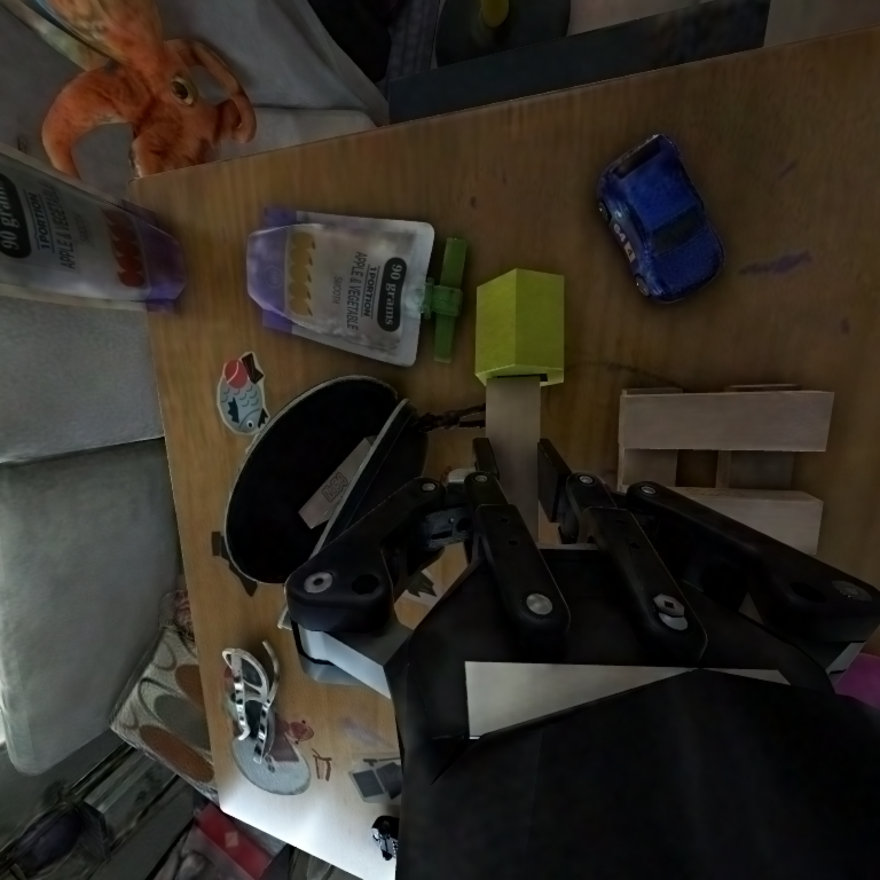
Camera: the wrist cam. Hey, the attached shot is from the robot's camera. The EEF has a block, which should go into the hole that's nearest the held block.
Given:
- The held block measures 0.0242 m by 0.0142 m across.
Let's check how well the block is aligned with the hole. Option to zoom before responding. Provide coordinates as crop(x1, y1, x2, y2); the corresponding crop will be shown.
crop(420, 340, 620, 540)
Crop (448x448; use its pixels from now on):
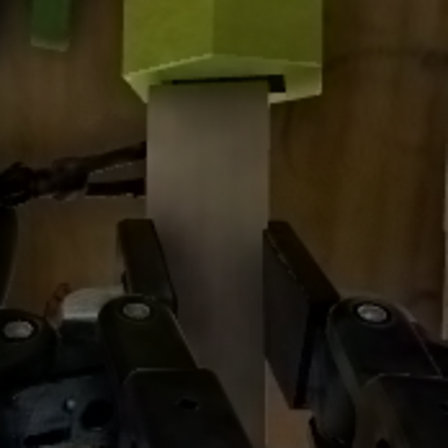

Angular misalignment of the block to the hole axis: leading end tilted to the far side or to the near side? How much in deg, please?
near side, 1.4°

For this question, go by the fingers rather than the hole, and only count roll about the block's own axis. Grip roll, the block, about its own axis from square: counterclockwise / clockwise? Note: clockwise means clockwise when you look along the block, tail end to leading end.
counterclockwise
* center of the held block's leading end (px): [209, 90]
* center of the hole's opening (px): [224, 86]
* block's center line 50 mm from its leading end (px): [206, 327]
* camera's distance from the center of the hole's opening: 17.9 cm
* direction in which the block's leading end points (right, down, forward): [0.02, -1.00, 0.06]
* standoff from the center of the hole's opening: 0.0014 m
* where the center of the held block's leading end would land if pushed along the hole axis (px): [209, 83]
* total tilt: 1.4°
